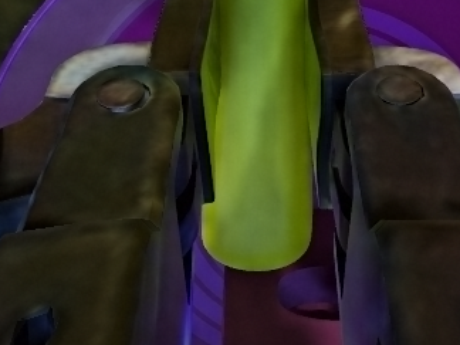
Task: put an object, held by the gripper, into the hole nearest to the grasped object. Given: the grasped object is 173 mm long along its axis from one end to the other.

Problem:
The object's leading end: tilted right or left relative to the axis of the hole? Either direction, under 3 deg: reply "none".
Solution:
none

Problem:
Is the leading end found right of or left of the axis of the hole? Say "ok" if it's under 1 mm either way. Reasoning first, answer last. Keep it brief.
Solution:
Leading end at (256, 264), hole at (335, 292)
Gap along the axis ≈ 4.3 mm
Pushed straight in, it lands at (256, 273)
Its miss has a component of 80.8 px left
Scale that way ≈ 4.52 px/mm
Offset = 80.8 / 4.52 = 17.9 mm
=> Left

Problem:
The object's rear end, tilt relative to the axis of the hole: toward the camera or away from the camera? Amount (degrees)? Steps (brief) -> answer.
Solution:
If it were straight, the object would be seen about 24° from end-on
It's seen about 35° from end-on
Its rear end leans 35 - 24 = 11° away from the camera, so its leading end points toward the camera
=> Away, 11 deg
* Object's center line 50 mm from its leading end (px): (260, 87)
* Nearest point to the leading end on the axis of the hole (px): (337, 283)
